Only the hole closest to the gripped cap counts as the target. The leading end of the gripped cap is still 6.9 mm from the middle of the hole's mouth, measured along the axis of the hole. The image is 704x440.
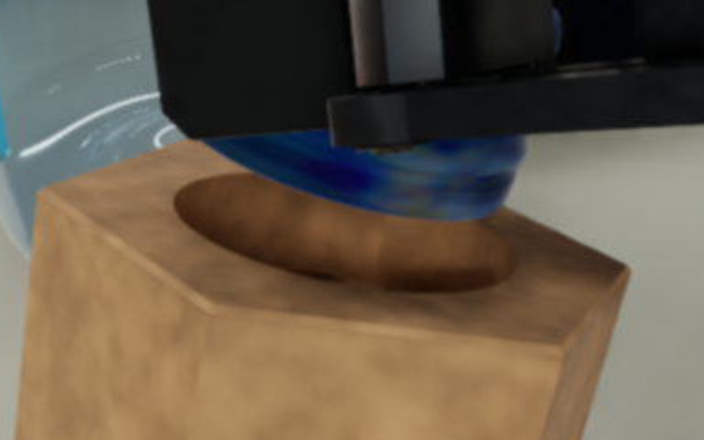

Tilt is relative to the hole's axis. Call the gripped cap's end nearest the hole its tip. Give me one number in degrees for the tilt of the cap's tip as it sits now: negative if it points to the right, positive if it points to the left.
+6°

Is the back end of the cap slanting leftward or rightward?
It slants rightward.

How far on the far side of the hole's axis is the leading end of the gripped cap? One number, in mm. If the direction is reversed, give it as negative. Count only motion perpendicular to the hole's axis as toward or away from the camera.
1

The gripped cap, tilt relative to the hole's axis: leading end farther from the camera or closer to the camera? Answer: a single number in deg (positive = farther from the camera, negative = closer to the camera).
2

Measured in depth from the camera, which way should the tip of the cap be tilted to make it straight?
Toward the camera
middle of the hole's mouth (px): [346, 227]
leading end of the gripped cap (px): [341, 149]
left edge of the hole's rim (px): [175, 194]
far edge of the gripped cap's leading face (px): [351, 107]
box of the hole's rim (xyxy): [173, 172, 517, 292]
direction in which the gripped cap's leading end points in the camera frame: [-0.26, 0.84, 0.48]
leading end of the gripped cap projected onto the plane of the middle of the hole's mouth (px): [328, 222]
